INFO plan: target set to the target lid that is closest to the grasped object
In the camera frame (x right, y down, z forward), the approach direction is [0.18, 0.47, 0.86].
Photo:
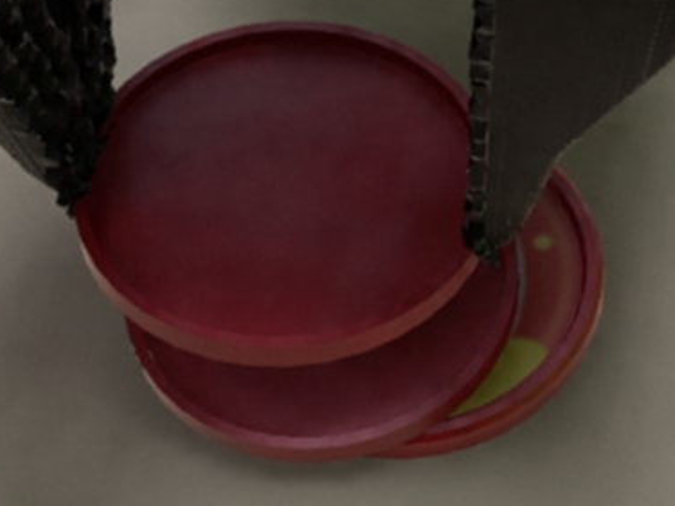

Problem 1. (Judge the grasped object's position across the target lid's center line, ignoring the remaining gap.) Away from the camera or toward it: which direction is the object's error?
Away from the camera.
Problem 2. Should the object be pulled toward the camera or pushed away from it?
pulled
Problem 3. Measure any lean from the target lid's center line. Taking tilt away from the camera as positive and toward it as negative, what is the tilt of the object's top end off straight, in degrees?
+3°
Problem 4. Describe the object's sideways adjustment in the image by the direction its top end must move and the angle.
Left, 6°
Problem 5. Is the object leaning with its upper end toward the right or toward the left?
Its upper end is leaning toward the right.
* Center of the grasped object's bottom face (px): (284, 198)
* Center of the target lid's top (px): (317, 272)
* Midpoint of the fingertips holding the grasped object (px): (286, 186)
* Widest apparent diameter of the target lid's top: 397 px
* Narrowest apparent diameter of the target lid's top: 326 px
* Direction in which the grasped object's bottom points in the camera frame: [0.09, 0.54, 0.84]
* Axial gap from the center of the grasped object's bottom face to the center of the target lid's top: 15 mm
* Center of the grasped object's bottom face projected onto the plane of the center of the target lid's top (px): (300, 269)
